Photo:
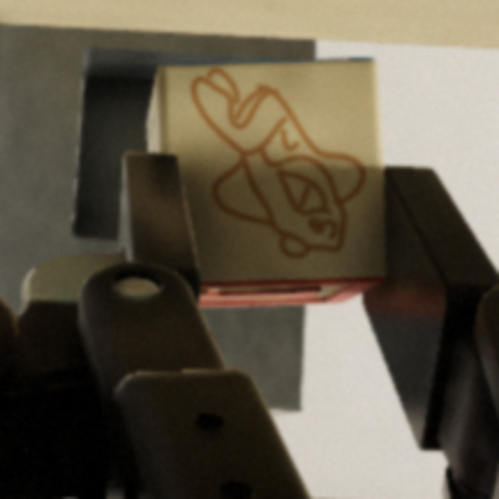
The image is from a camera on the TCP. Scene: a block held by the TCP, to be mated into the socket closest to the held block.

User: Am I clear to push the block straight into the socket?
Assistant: No. Roll the block 5.4 degrees clockwise, as seen from its rear end. Move the block 8.6 mm left and 18.1 mm up in the image. Then slide it straight in.
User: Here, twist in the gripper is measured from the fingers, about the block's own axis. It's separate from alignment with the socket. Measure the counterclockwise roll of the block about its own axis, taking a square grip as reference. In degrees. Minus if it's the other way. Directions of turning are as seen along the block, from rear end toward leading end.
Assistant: 3.6
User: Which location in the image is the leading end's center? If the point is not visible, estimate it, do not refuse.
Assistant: (245, 209)
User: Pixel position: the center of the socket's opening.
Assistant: (174, 147)
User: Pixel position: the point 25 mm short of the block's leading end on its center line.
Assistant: (267, 179)
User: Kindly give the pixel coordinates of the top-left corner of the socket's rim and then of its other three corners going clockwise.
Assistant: (84, 46), (274, 58), (266, 250), (71, 237)
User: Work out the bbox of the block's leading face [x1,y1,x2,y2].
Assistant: [146, 111, 346, 309]
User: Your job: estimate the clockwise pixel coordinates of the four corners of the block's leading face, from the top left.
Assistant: (146, 116), (336, 111), (346, 303), (152, 309)
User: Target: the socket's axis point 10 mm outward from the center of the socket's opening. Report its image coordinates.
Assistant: (178, 133)
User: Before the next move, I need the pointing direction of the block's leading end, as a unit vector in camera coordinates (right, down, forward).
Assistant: [-0.01, 0.13, 0.99]
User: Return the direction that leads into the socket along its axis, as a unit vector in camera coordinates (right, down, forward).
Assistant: [-0.01, 0.16, 0.99]
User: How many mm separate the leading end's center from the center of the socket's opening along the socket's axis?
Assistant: Can't tell exactly from nearly end-on: probably 16 to 41 mm. A look from the side would settle it.
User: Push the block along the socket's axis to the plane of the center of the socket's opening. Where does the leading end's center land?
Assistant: (222, 244)
